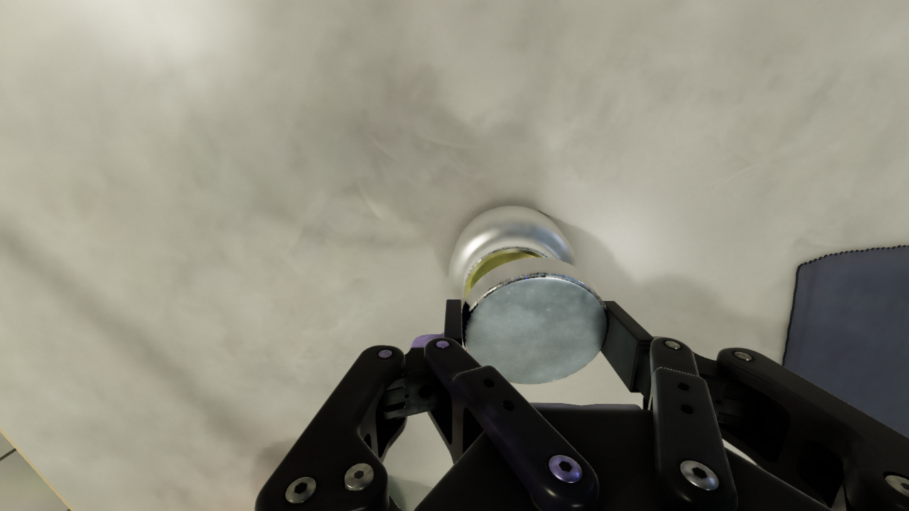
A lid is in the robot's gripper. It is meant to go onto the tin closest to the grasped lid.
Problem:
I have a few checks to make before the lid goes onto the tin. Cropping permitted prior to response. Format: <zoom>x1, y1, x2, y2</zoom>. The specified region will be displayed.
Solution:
<zoom>400, 200, 640, 440</zoom>
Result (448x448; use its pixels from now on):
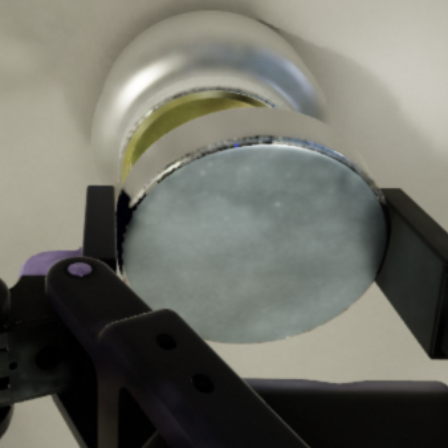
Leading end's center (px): [243, 216]
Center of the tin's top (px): [213, 178]
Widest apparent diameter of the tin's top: 196 px
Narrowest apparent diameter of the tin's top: 174 px
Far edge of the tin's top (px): [227, 261]
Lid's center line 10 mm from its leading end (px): [250, 243]
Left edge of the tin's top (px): [118, 191]
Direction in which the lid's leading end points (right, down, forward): [0.02, -0.49, 0.87]
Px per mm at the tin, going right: 3.3
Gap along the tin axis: 35.6 mm
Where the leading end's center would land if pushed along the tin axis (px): [231, 157]
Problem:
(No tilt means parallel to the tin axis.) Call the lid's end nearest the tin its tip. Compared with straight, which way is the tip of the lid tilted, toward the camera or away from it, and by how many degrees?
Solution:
Toward the camera, 11°
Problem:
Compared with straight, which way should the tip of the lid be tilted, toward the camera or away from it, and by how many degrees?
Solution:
Away from the camera, 11°
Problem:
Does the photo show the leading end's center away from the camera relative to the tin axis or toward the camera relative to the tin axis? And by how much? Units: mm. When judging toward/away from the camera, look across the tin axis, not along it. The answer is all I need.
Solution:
Toward, 6.1 mm
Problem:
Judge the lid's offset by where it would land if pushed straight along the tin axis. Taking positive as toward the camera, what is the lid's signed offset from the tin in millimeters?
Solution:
+6.1 mm
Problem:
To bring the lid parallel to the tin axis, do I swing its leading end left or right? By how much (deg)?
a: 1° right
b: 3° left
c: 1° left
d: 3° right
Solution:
d
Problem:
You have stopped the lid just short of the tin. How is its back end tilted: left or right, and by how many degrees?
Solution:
Right, 3°
